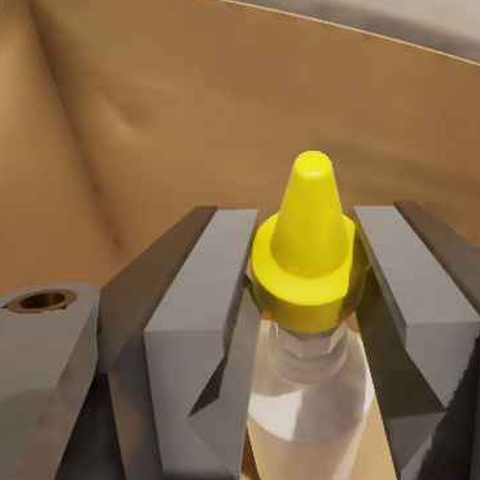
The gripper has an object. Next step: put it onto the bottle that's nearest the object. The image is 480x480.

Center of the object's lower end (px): (308, 284)
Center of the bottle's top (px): (309, 308)
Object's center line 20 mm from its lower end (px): (310, 220)
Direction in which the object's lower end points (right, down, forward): [-0.06, 0.47, 0.88]

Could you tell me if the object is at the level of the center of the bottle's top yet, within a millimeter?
No
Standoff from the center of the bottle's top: 17.5 mm
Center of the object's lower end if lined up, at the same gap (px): (311, 264)
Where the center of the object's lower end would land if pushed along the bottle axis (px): (307, 327)

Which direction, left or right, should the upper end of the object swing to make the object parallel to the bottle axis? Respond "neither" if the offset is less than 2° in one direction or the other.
neither

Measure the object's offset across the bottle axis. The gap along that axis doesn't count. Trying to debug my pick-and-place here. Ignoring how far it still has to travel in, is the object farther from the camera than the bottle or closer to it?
Closer
